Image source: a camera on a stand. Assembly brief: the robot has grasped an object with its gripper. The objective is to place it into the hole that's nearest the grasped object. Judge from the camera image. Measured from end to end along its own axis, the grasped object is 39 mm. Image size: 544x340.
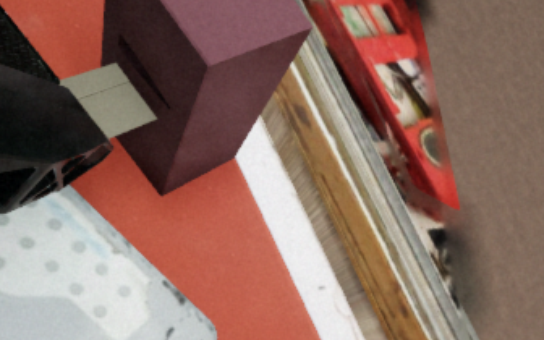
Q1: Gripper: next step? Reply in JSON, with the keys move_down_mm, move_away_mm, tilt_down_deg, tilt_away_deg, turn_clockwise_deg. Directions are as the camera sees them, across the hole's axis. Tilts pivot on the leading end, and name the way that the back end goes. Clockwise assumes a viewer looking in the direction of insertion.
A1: {"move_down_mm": -3.3, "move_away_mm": -6.3, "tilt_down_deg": 1, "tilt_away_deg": 1, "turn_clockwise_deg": 0}
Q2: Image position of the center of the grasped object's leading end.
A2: (136, 91)
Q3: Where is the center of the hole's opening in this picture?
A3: (144, 74)
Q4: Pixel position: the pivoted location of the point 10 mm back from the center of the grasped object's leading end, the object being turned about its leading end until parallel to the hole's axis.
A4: (106, 102)
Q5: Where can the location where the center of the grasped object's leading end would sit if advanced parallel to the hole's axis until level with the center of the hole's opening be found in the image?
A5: (141, 89)
